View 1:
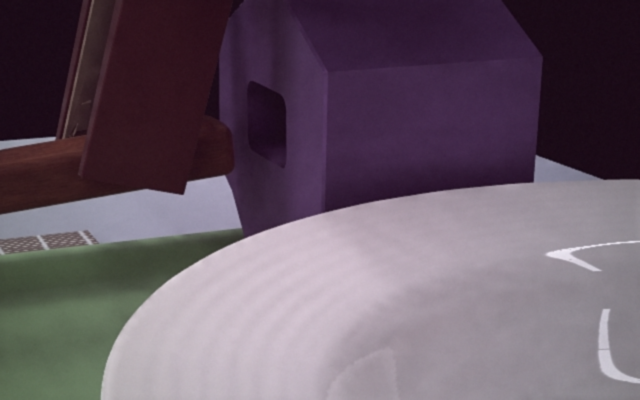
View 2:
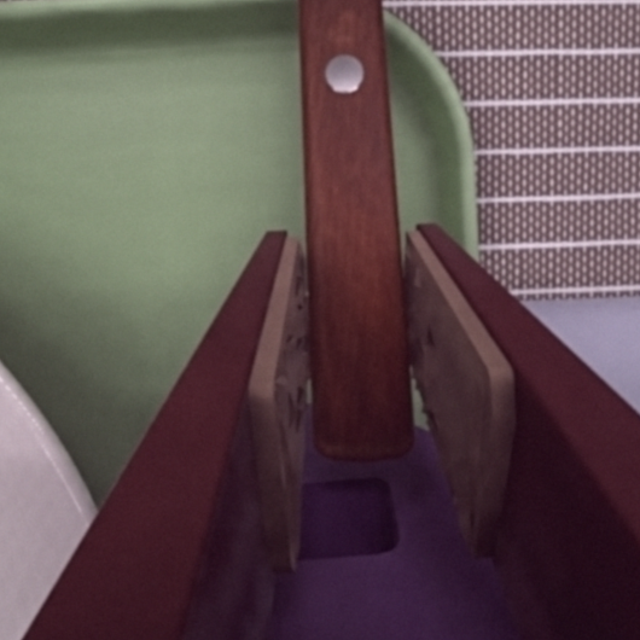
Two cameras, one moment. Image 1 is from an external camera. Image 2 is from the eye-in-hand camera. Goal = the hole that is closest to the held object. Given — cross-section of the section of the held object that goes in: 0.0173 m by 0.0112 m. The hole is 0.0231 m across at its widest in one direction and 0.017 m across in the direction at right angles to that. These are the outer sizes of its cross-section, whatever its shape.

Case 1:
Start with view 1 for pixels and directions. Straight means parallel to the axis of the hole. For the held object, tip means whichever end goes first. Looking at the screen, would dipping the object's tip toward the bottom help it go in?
Yes
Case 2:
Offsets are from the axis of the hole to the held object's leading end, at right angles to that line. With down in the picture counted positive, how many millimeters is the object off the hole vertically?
3.5 mm
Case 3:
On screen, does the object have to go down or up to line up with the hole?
Up
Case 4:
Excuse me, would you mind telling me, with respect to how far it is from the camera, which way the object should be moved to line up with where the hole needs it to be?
Nearer the camera
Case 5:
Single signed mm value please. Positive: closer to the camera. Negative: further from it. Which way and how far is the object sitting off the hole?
-8.4
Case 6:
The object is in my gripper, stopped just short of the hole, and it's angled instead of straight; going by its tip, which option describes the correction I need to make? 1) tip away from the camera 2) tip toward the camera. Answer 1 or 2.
1
